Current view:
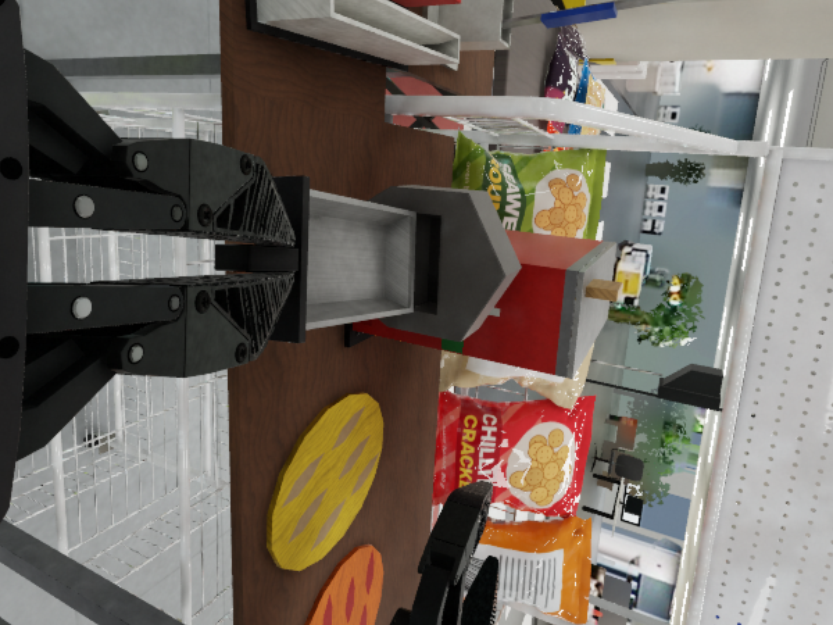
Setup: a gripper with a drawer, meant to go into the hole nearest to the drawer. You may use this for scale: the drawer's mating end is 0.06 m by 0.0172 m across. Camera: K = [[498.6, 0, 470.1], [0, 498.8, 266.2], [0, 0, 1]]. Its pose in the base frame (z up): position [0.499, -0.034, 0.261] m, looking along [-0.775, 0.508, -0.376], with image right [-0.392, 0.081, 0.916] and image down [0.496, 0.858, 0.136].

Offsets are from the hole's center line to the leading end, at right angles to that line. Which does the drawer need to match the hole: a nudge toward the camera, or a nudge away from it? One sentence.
It needs a nudge toward the camera.
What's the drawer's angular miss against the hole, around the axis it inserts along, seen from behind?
6 degrees counterclockwise
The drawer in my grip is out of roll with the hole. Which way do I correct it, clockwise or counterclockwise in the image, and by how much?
Clockwise, by 6°.
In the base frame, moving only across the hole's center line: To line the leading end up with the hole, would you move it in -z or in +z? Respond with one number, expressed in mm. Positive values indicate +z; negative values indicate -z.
9.4
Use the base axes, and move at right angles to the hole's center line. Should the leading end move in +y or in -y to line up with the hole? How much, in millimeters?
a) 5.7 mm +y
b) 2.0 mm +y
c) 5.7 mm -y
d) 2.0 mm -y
b
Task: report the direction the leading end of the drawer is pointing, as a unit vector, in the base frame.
[-0.86, 0.50, 0.01]
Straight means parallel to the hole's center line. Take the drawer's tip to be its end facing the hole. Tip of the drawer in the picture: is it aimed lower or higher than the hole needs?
lower
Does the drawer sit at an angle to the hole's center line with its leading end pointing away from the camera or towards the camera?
away
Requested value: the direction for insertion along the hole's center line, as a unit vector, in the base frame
[-0.94, 0.34, 0.00]
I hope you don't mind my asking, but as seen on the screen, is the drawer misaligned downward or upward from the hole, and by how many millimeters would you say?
Upward, 5.7 mm
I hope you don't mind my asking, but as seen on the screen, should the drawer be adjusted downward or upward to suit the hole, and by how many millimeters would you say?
Downward, 5.7 mm
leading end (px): x=402, y=261
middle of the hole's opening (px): x=425, y=264
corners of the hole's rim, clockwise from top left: x=413, y=212, x=441, y=215, x=436, y=315, x=409, y=309
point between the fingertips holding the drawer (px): x=282, y=259
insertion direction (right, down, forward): [0.40, -0.17, 0.90]
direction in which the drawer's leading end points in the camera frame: [0.38, 0.00, 0.92]
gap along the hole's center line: 11.3 mm
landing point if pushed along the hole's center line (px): x=411, y=258
